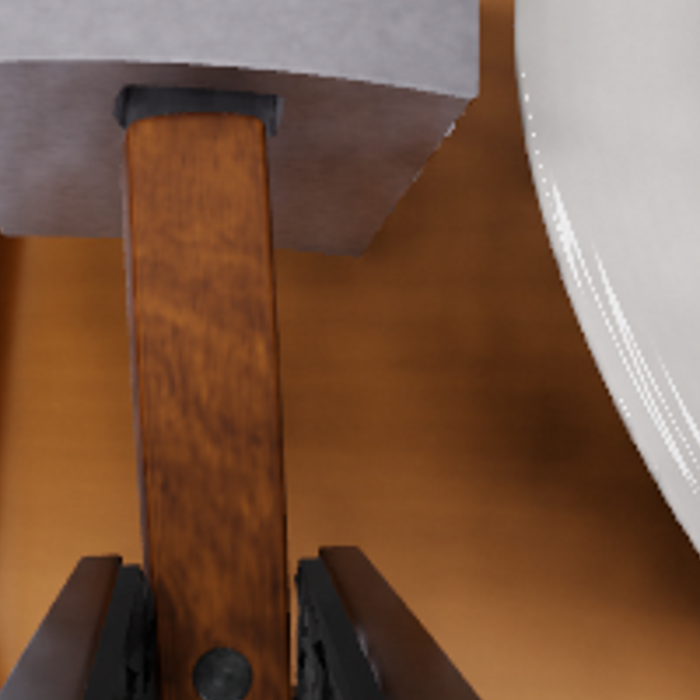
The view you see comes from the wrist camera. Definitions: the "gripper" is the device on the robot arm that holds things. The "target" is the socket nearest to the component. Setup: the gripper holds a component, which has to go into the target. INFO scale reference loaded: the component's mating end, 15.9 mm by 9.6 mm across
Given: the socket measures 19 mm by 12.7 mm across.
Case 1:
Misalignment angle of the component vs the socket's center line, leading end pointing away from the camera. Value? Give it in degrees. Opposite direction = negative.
7

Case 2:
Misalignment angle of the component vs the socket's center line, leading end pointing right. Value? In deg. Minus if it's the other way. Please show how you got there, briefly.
Leading end at (190, 129)
50 mm back along its center line: (214, 568)
If it were straight, that would be at (156, 567)
The difference has a component of 56.9 px right
At about 9.55 px/mm, that's 56.9 / 9.55 = 6.0 mm
Its back end leans asin(6.0 / 50) = 7° that way, so its leading end points left
So: -7

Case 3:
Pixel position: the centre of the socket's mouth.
(196, 111)

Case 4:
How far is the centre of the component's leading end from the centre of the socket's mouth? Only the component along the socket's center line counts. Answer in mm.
3.3 mm

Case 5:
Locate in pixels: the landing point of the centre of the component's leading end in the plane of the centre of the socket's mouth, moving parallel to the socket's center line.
(192, 104)

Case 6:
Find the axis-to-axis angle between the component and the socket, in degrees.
10 degrees
